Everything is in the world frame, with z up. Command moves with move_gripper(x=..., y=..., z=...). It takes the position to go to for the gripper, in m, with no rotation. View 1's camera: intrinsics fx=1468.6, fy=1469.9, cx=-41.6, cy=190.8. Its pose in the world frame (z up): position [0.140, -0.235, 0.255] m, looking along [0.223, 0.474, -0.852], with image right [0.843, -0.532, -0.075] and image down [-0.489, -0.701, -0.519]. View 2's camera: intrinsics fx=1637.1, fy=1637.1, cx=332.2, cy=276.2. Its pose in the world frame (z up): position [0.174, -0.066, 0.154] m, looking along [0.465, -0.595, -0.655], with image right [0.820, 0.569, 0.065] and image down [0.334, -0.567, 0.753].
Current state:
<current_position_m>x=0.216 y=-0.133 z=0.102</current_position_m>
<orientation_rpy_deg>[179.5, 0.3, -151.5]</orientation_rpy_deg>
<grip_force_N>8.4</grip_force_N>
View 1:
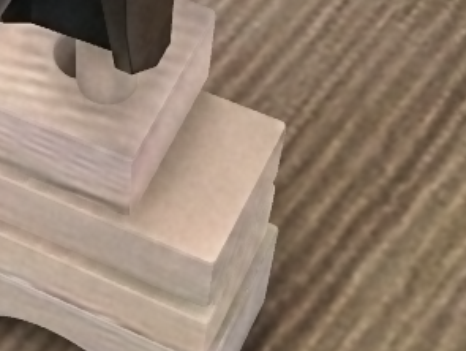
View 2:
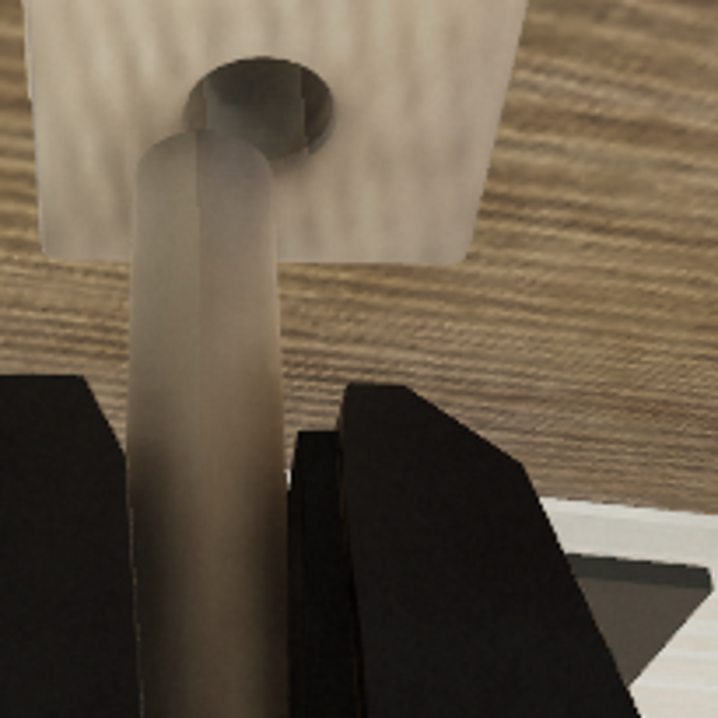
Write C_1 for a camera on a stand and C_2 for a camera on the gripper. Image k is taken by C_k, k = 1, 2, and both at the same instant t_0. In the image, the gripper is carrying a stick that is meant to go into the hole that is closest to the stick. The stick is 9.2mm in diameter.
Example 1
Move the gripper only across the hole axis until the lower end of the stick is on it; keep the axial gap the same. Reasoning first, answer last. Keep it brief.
Now at x=0.216 y=-0.133 z=0.102
Move by x=0.001 y=0.006 z=0.000
x: 0.216 + 0.001 = 0.217
y: -0.133 + 0.006 = -0.127
z: 0.102 + 0.000 = 0.102
So: move_gripper(x=0.217, y=-0.127, z=0.102)
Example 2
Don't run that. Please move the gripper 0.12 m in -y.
move_gripper(x=0.216, y=-0.253, z=0.102)
